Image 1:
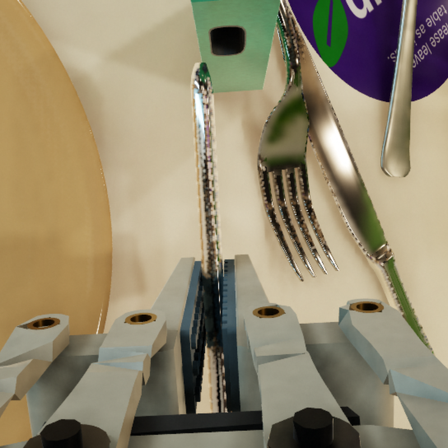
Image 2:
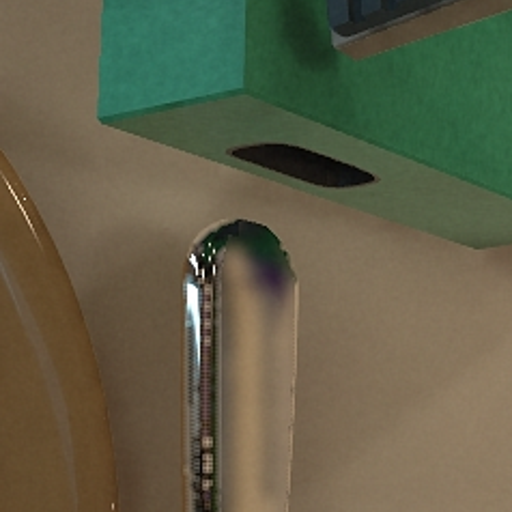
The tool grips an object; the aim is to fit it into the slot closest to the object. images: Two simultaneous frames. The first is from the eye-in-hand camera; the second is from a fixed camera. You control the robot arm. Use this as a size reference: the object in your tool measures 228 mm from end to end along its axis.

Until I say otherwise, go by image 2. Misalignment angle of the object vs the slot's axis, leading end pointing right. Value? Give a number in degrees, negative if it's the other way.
0
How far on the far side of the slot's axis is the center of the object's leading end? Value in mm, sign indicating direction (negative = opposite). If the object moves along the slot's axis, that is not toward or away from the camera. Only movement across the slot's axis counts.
2.6
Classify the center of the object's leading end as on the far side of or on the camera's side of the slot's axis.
far side
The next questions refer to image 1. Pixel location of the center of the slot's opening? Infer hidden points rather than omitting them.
x=227, y=41
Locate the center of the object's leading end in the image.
x=201, y=66
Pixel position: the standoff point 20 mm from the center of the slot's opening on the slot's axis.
x=232, y=113
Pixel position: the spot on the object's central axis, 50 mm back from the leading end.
x=210, y=248
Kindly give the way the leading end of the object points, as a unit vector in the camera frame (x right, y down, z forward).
[-0.05, -1.00, -0.01]
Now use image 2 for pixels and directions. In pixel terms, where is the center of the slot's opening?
x=307, y=166
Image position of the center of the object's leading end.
x=244, y=223
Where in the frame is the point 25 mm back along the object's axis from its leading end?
x=238, y=421
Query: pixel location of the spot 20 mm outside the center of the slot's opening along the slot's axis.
x=305, y=320
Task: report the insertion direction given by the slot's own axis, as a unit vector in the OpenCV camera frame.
[-0.05, -0.96, 0.29]
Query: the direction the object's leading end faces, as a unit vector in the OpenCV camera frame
[-0.04, -0.96, 0.27]
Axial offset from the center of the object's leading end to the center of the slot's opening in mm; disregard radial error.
7.0 mm
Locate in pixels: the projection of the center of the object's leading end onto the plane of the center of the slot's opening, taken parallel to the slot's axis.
x=245, y=170
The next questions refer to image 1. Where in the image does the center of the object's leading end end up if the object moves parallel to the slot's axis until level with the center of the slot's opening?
x=199, y=40
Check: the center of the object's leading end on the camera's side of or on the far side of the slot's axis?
camera's side
